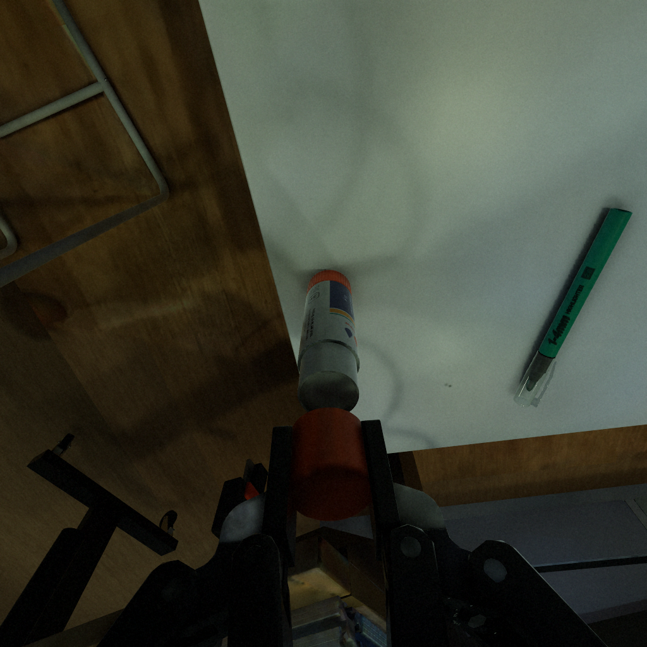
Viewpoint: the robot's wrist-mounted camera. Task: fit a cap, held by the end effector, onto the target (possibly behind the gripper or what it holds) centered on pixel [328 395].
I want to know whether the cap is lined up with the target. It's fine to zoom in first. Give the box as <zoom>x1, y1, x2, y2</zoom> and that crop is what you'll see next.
<zoom>210, 380, 420, 590</zoom>
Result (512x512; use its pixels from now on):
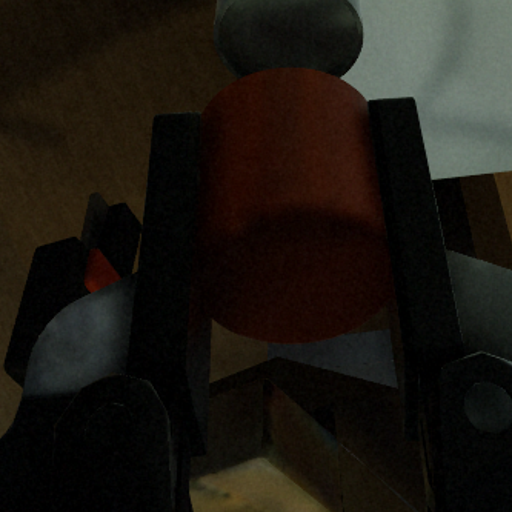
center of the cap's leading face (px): (287,135)
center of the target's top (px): (288,37)
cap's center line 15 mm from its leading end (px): (291,216)
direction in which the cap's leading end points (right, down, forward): [-0.03, -0.47, 0.88]
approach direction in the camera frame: [0.02, -0.50, 0.87]
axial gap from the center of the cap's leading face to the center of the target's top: 12.1 mm
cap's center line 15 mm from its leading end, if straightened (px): (286,218)
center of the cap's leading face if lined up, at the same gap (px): (287,92)
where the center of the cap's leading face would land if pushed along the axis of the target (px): (287,79)
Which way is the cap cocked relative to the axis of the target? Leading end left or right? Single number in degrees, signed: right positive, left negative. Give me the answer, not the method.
-3
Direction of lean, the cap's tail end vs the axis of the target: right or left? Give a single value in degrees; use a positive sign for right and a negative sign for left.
3
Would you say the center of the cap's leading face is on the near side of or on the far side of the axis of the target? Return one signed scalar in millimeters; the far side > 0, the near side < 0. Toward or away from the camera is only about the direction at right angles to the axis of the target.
8.8
